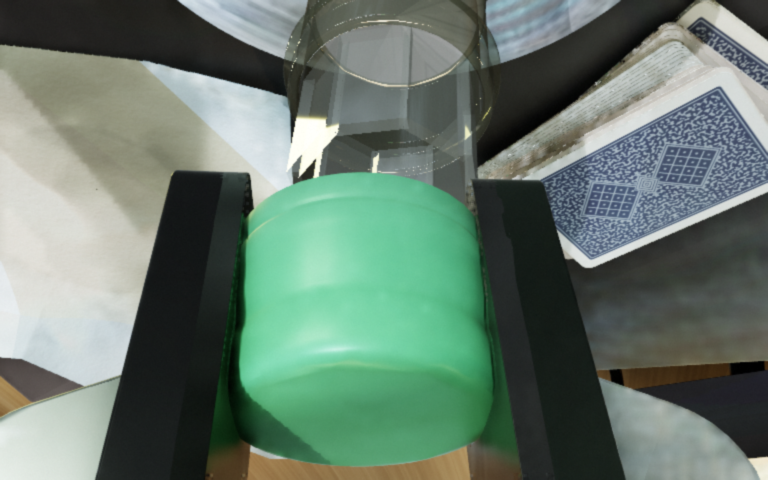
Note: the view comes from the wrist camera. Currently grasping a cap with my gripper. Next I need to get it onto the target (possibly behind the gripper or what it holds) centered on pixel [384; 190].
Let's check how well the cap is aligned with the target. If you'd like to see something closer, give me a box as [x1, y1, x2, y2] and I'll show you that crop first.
[100, 30, 550, 480]
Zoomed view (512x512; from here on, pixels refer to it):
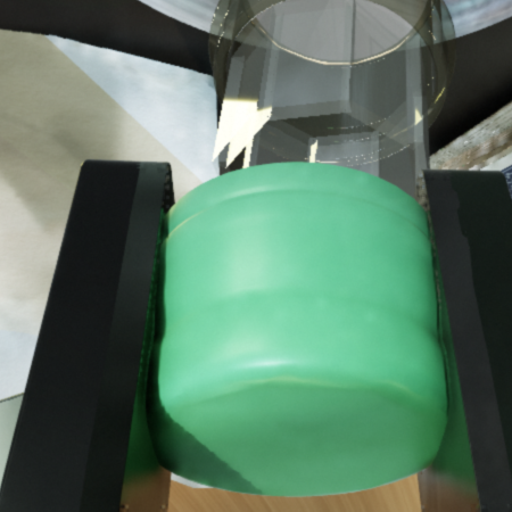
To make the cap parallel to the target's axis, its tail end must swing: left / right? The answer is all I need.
Left
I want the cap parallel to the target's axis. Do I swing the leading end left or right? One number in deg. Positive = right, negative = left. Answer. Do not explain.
4
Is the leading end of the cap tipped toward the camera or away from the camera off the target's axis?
Toward
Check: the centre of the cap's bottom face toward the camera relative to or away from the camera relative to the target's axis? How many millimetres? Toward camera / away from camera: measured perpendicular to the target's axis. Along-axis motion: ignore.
4 mm away
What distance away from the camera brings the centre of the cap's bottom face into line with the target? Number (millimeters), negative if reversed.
-4
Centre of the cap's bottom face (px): (297, 251)
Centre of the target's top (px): (323, 182)
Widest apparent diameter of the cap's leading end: 280 px
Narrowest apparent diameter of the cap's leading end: 163 px
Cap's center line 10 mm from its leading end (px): (297, 349)
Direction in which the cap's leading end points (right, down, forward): [-0.02, -0.81, 0.59]
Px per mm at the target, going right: 10.9
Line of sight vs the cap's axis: 55 degrees
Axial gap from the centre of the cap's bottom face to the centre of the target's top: 5 mm
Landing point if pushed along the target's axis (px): (301, 206)
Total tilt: 5 degrees
